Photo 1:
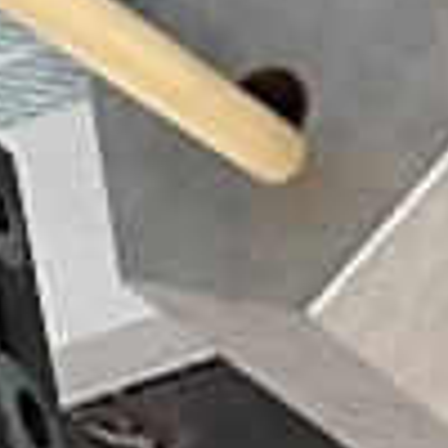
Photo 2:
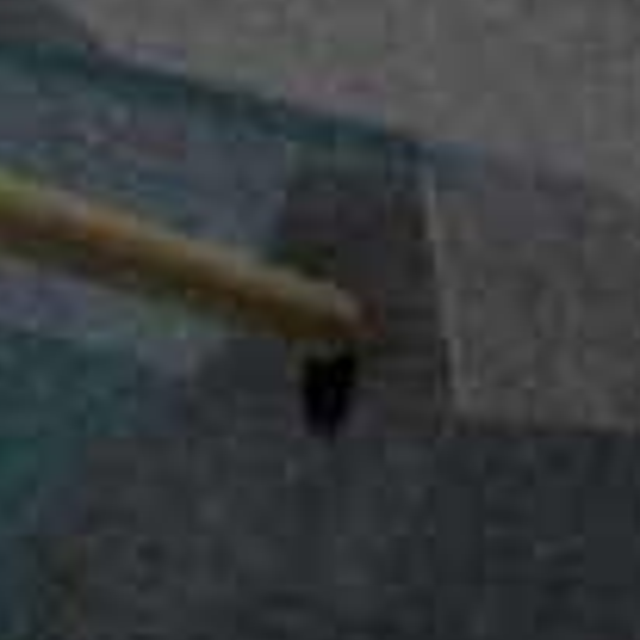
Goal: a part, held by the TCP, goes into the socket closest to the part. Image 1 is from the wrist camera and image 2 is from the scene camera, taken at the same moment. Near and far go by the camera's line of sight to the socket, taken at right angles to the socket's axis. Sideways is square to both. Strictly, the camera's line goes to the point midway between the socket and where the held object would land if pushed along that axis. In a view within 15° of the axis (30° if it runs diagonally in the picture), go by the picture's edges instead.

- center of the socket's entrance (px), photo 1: (265, 111)
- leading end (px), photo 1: (277, 153)
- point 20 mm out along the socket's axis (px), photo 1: (137, 3)
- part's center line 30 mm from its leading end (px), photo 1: (117, 43)
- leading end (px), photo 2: (341, 329)
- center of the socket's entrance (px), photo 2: (327, 382)
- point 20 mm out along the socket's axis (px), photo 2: (56, 355)
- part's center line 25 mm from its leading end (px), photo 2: (13, 217)
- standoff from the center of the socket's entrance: 0.4 mm
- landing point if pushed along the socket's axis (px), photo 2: (346, 330)
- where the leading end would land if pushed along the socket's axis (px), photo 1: (279, 155)
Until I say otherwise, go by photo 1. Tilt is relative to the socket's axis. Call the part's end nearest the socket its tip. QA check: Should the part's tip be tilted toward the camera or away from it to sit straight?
The tip should be tilted 10.8° toward the camera.
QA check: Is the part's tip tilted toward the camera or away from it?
The tip is tilted 10.8° away from the camera.
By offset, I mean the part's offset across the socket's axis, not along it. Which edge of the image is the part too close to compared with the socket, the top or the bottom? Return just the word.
bottom
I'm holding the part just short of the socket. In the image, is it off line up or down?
down
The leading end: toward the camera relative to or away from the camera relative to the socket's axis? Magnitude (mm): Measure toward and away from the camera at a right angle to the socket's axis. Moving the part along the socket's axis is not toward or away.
toward, 3.7 mm
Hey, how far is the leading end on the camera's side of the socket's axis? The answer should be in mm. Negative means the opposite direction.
3.7
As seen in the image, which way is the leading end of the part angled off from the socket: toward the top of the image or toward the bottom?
top
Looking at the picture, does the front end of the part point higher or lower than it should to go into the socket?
higher
